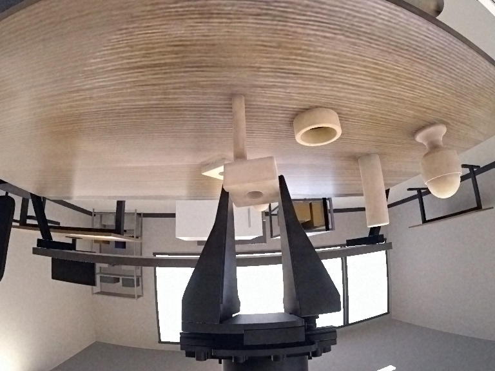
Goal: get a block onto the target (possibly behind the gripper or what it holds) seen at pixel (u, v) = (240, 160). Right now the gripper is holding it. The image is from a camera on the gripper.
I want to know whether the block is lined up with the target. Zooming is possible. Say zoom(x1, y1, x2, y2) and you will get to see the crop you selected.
zoom(190, 120, 290, 220)
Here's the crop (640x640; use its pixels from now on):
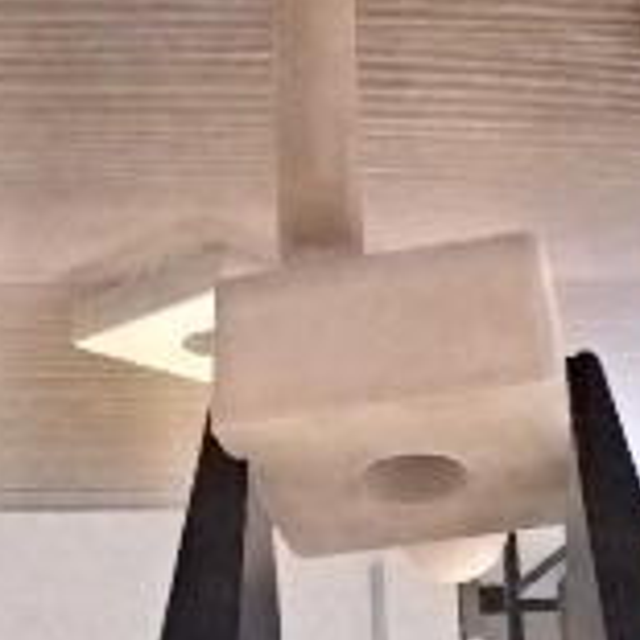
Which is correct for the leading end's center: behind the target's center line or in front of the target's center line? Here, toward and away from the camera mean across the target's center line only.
In front
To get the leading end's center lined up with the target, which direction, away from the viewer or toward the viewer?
Away
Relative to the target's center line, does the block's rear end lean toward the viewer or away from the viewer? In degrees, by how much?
Toward, 14°
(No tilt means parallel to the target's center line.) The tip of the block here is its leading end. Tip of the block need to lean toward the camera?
Yes
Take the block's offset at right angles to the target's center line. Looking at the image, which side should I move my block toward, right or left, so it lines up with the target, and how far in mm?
Left, 7.7 mm
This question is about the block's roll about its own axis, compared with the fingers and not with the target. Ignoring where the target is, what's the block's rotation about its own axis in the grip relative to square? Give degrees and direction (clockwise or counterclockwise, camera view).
9° counterclockwise
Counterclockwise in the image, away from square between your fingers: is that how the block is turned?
Yes
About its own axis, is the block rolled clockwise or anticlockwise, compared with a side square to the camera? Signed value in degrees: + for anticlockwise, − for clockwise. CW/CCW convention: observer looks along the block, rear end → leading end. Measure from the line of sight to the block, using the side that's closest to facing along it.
10
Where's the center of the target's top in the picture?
[321, 260]
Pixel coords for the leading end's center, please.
[404, 336]
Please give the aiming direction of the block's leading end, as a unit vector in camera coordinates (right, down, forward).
[-0.04, -0.87, 0.50]
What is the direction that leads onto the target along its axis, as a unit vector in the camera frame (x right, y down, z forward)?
[-0.04, -0.96, 0.27]
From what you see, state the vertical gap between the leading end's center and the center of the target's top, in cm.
0.93 cm
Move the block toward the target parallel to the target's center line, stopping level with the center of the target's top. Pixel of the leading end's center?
[399, 247]
